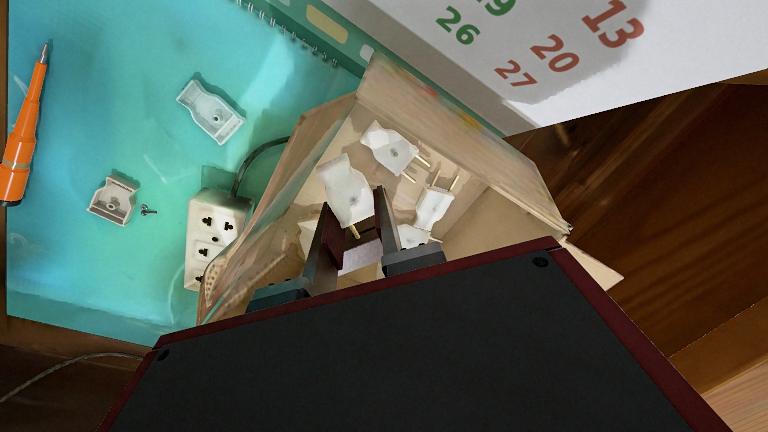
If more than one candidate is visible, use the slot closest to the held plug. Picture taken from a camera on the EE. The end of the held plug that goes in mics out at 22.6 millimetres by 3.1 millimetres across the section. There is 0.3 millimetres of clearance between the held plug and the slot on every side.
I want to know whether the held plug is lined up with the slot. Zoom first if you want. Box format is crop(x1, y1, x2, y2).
crop(300, 150, 430, 280)
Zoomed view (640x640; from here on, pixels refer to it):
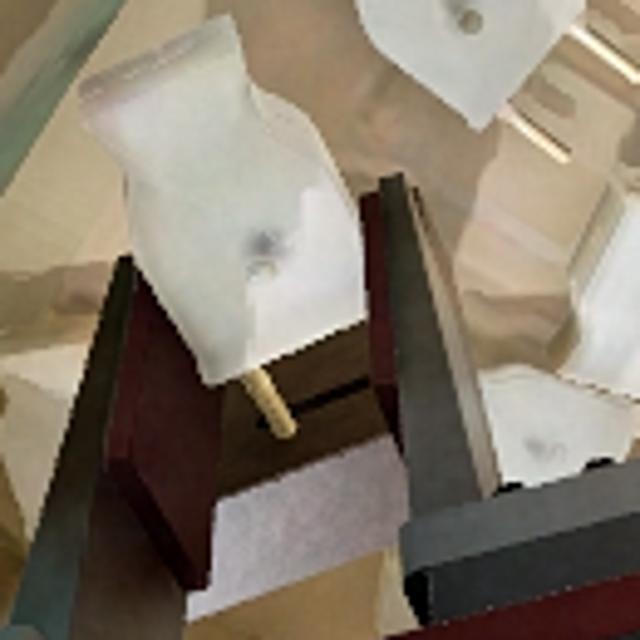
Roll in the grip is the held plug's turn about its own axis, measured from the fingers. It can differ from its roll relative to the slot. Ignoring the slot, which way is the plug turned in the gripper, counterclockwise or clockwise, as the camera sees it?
It's turned counterclockwise in the gripper.
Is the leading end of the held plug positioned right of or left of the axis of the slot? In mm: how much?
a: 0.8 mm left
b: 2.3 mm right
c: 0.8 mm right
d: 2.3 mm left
b
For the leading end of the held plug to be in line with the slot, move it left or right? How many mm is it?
2.3 mm left
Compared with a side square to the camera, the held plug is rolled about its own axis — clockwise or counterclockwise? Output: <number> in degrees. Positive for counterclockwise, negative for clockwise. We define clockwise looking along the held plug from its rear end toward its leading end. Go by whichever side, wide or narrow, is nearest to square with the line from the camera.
-9.4
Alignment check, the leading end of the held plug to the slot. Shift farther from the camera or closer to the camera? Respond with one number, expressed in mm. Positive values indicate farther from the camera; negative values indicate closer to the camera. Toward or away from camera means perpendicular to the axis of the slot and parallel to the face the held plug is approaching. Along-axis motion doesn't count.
6.9
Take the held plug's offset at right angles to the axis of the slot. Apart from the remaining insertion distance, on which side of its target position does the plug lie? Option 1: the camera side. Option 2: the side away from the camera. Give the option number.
1
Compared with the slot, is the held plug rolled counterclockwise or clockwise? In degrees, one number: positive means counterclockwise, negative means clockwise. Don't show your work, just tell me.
4.6
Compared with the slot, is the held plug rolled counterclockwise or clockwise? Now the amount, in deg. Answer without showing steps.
4.6 degrees counterclockwise
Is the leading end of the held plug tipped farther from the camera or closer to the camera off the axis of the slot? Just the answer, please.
Farther
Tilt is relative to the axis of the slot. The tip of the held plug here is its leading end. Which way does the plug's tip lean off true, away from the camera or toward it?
Away
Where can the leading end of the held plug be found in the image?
(347, 404)
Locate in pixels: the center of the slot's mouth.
(326, 397)
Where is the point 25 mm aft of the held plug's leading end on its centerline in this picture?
(276, 281)
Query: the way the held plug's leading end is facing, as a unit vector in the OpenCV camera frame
[0.35, 0.70, 0.62]
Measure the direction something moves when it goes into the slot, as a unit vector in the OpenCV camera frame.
[0.37, 0.79, 0.49]
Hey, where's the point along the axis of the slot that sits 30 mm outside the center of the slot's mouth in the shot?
(238, 234)
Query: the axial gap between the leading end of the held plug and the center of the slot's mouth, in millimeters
1.3
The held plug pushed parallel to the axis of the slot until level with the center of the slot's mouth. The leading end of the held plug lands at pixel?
(351, 411)
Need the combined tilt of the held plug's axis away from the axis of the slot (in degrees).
9.6
